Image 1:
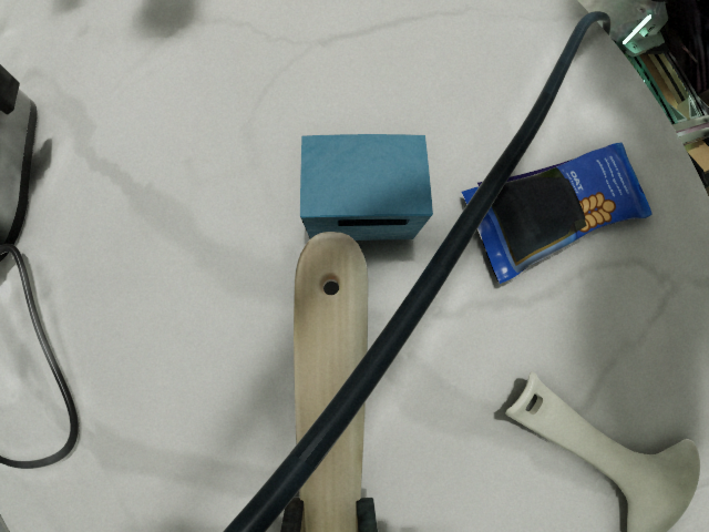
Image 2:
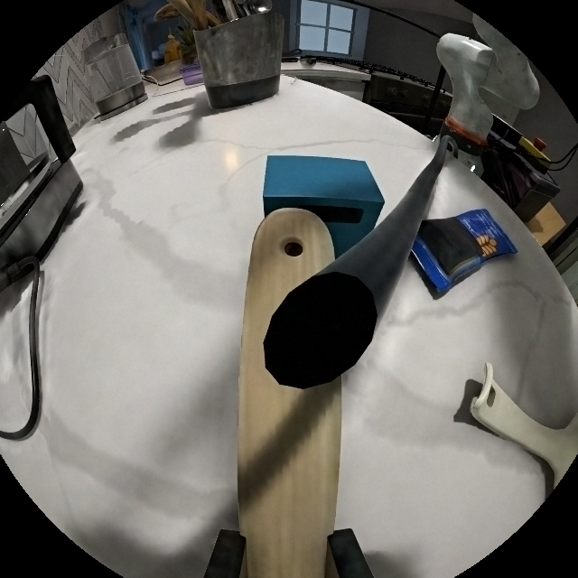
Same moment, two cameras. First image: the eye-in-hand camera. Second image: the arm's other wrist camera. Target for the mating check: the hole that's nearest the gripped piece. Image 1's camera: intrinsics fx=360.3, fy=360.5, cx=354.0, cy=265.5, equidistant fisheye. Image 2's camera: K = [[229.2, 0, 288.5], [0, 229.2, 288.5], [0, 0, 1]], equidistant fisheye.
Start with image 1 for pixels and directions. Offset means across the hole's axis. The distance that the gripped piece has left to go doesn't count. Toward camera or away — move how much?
4.7 mm away from the camera.
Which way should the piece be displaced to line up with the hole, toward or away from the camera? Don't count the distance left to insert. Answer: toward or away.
away
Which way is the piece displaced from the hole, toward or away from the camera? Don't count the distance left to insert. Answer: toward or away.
toward
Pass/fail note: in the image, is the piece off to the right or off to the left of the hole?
Off to the left
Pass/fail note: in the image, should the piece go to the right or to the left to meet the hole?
To the right
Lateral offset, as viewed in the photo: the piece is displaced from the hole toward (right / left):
Left
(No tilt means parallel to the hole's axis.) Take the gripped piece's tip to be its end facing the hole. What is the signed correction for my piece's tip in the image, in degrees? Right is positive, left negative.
-3°
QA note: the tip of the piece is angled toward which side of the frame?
Right
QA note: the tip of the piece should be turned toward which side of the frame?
Left
